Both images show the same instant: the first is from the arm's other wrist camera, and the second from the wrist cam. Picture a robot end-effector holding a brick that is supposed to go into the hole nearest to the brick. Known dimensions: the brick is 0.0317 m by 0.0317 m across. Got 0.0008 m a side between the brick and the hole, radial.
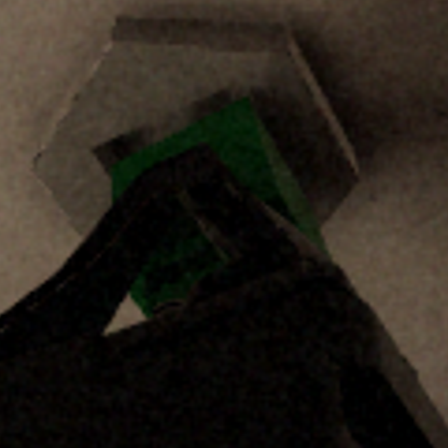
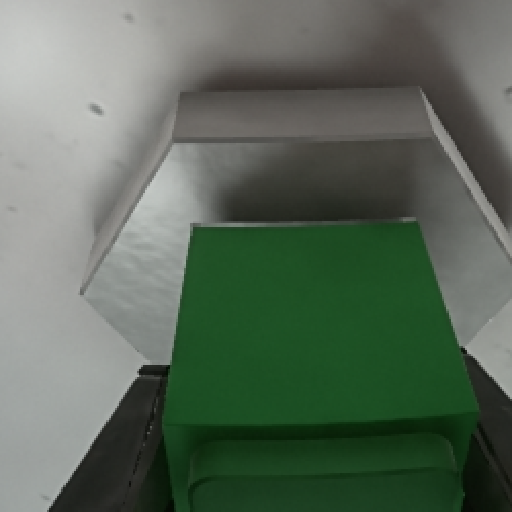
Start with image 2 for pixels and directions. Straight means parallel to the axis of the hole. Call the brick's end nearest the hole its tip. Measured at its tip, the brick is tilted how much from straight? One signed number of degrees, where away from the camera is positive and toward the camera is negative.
+7°

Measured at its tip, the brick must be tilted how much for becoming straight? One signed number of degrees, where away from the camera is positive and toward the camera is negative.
-7°

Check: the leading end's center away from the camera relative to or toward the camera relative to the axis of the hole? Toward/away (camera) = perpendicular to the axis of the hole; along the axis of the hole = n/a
toward

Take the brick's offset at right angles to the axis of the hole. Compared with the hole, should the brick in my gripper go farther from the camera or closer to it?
It should go farther from the camera.

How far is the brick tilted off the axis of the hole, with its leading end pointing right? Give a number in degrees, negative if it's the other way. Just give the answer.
-1

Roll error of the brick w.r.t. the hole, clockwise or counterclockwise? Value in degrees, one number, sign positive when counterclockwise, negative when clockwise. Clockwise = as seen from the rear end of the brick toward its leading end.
0

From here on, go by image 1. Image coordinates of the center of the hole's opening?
(194, 177)

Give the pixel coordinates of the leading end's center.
(213, 188)

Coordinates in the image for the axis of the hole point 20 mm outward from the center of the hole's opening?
(192, 232)

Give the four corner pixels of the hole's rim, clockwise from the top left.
(90, 148), (227, 87), (296, 203), (166, 257)

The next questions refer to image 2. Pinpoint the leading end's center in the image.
(305, 312)

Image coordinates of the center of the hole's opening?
(304, 300)

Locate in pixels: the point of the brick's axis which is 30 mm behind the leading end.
(316, 462)

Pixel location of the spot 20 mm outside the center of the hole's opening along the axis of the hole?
(308, 396)

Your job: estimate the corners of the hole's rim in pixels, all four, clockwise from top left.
(190, 222), (416, 217), (401, 360), (207, 365)

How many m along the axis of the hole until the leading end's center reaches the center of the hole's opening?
0.0074 m

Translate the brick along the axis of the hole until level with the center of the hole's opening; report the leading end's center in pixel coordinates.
(304, 279)

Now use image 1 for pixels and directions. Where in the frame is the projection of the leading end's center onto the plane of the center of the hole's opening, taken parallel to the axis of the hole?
(213, 169)
